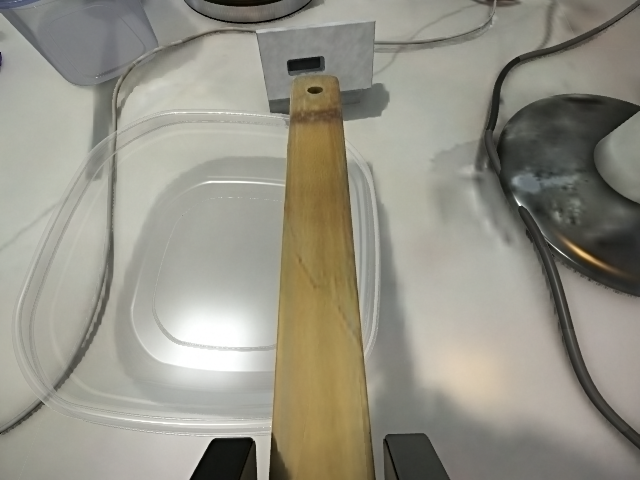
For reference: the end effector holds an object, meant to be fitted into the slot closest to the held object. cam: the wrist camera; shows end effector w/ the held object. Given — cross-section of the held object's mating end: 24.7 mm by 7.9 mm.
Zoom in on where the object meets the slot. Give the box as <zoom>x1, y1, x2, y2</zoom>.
<zoom>230, 10, 380, 160</zoom>
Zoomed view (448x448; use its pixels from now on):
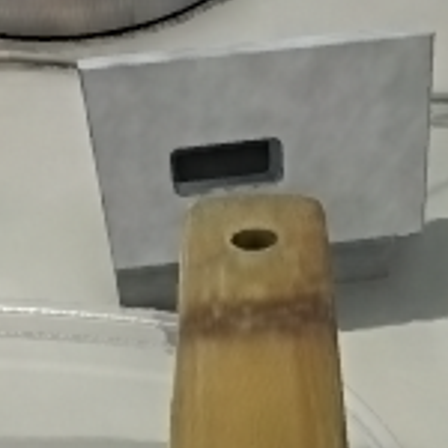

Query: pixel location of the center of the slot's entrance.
(227, 167)

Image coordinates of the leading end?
(254, 212)

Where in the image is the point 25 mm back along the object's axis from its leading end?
(255, 281)

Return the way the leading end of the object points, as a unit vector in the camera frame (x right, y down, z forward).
[-0.02, -0.80, 0.60]

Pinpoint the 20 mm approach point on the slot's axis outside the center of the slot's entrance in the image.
(241, 184)

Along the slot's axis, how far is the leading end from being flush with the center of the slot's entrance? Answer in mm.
Unclear when looking along the axis: about 41 to 65 mm. A side view would settle it.

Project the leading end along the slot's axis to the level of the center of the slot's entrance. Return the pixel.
(211, 158)

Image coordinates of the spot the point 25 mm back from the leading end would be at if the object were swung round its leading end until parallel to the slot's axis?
(281, 246)

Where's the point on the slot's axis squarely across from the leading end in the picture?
(273, 224)

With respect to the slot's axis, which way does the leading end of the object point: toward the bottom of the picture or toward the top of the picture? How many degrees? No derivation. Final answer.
12° up

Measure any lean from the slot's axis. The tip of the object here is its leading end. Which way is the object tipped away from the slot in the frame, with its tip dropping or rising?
rising

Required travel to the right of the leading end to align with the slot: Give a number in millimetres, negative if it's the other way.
3.7

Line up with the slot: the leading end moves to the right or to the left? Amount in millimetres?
3.7 mm right

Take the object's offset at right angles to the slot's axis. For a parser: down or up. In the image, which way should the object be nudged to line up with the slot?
down

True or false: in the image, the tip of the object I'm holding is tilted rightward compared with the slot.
True

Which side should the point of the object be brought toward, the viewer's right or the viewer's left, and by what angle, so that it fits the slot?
The viewer's left, 9°

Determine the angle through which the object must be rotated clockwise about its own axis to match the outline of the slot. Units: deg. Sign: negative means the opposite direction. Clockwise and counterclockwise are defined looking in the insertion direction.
-1

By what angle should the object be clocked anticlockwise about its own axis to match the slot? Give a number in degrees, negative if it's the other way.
1
